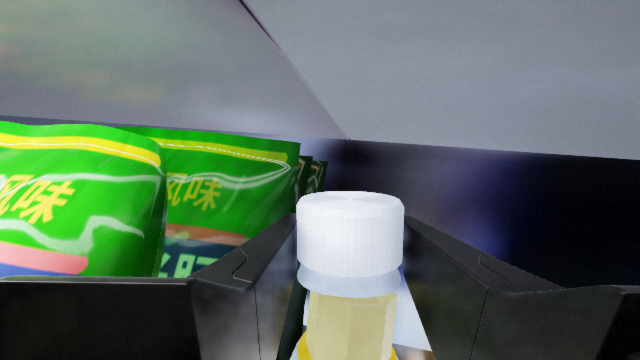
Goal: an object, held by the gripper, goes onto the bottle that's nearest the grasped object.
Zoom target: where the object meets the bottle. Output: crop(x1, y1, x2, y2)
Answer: crop(230, 170, 420, 360)
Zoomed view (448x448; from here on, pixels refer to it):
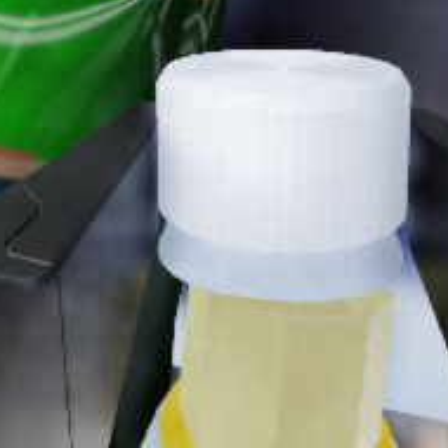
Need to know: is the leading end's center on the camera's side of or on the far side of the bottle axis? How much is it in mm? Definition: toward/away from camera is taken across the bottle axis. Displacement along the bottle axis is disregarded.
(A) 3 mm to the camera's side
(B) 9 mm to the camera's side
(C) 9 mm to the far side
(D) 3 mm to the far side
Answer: A
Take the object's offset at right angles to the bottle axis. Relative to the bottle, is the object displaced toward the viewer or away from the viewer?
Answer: Toward the viewer
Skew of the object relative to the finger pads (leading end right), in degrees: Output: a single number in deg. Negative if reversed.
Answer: 1
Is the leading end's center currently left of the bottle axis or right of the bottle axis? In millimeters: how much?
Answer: 2 mm left
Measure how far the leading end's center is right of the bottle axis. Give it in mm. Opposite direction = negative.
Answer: -2
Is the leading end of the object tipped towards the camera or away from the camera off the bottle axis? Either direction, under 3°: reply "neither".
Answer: away
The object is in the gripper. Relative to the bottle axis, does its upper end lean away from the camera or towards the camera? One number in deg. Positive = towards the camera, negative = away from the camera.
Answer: 7
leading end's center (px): (279, 238)
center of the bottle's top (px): (290, 277)
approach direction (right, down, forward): [-0.10, 1.00, 0.02]
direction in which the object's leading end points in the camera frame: [0.00, 0.99, 0.12]
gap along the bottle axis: 7 mm
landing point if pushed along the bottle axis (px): (275, 281)
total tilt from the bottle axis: 8°
